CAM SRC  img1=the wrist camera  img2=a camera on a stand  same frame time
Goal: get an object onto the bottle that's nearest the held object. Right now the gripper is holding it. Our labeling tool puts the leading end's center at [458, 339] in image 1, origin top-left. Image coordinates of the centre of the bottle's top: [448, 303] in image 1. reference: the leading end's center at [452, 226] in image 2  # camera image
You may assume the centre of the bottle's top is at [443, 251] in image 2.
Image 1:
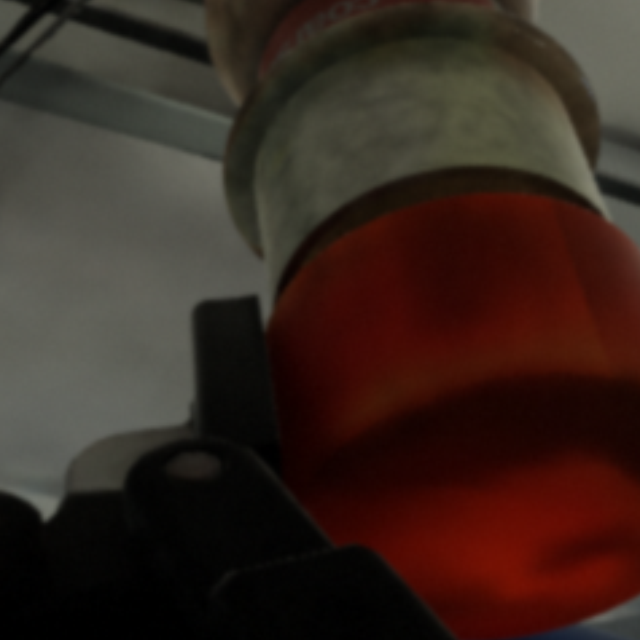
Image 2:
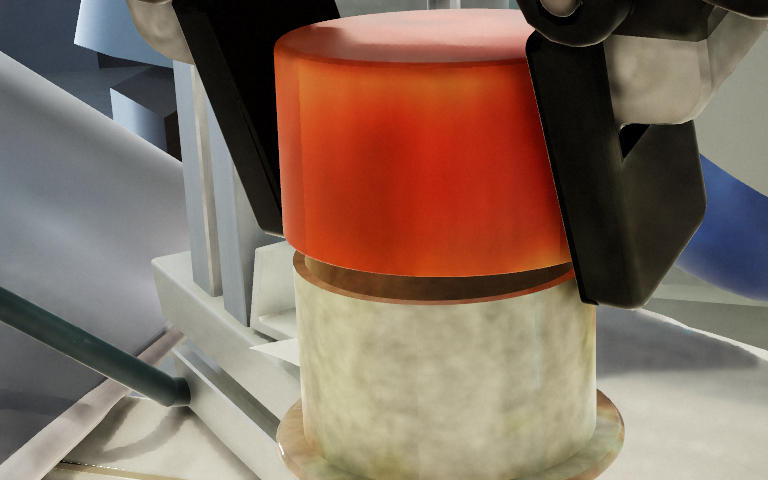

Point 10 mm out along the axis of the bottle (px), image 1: [466, 370]
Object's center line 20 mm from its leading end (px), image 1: [498, 486]
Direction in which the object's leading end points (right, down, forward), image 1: [-0.06, -0.68, 0.73]
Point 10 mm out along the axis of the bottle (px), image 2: [440, 174]
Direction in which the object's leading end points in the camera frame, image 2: [0.03, 0.96, 0.28]
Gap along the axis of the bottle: 2.2 mm
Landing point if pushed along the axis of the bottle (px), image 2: [452, 242]
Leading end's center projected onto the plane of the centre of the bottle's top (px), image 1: [454, 325]
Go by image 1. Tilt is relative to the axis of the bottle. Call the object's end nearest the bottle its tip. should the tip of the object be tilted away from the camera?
yes
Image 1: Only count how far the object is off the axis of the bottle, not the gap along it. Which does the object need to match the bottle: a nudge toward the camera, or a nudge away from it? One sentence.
It needs a nudge toward the camera.
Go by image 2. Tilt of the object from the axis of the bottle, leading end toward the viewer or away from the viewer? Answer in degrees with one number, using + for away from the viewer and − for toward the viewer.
-2
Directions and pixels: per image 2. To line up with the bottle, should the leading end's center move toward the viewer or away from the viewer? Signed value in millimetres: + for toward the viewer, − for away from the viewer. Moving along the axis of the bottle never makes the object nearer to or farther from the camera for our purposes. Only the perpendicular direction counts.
+3.3
